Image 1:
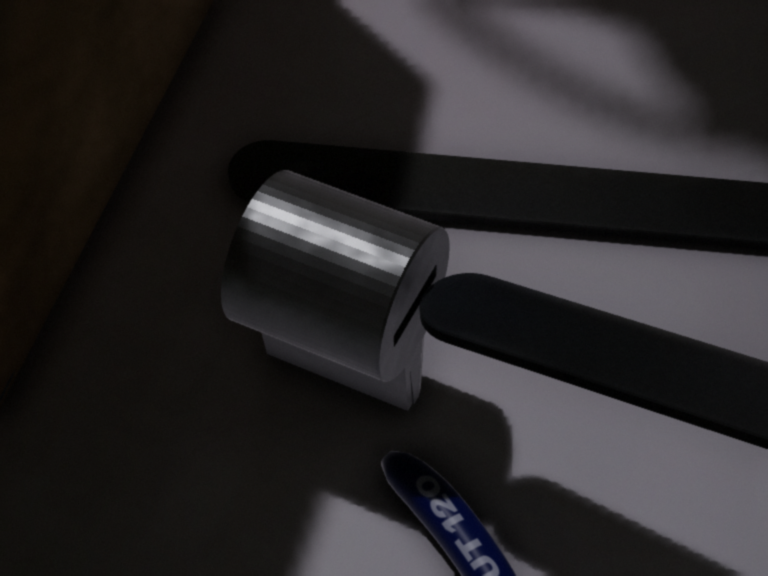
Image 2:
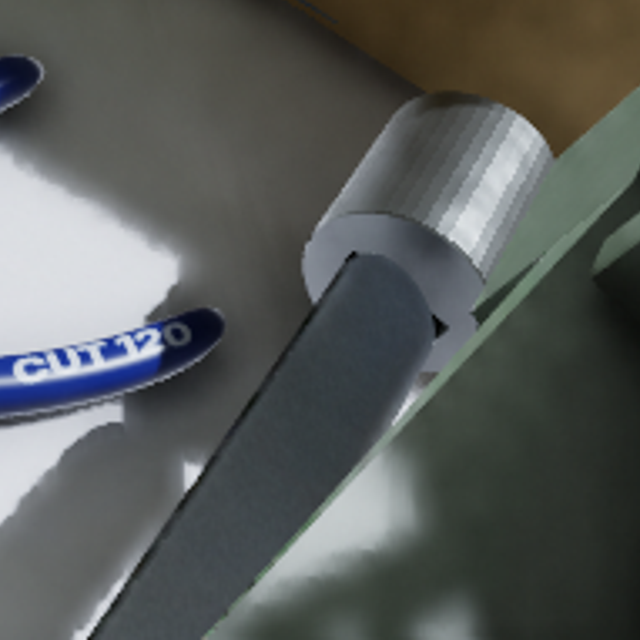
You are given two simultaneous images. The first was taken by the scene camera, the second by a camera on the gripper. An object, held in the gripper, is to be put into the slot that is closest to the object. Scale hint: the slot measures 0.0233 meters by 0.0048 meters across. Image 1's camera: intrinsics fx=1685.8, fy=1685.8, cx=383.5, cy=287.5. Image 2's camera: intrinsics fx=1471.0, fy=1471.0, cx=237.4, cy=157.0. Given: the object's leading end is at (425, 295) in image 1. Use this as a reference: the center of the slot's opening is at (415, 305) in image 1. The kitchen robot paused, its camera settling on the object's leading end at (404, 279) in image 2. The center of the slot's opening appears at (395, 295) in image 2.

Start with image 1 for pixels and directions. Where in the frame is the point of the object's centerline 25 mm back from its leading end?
(523, 326)
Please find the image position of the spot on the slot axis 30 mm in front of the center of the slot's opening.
(532, 350)
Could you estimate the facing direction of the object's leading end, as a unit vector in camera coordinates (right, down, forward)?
[-0.86, -0.28, 0.42]
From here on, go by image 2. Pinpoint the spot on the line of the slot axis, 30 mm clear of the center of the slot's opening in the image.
(331, 403)
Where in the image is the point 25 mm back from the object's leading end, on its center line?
(358, 355)
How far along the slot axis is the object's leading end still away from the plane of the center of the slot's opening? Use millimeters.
3.6 mm
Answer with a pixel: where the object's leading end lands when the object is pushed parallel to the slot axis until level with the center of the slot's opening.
(411, 267)
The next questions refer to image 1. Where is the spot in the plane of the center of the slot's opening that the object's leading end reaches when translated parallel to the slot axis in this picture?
(411, 289)
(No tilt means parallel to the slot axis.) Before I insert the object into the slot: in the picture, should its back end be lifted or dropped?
Dropped
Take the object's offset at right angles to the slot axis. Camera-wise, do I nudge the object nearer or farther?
farther
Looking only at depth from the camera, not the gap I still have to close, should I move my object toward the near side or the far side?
Toward the far side.
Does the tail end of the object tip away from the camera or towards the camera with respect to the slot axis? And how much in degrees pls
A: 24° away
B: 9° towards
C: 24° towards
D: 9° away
B
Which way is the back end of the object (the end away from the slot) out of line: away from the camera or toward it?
Toward it
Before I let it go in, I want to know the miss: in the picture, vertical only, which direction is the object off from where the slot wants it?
Up
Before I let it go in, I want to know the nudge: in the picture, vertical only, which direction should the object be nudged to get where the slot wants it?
Down
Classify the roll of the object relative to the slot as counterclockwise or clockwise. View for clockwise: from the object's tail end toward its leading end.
Clockwise
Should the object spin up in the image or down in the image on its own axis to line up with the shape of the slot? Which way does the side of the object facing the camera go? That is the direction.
Down
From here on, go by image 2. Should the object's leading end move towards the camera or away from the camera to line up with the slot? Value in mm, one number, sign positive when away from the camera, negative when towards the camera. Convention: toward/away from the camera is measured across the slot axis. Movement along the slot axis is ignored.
8.6
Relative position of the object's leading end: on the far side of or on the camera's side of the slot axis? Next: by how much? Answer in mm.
8.6 mm to the camera's side
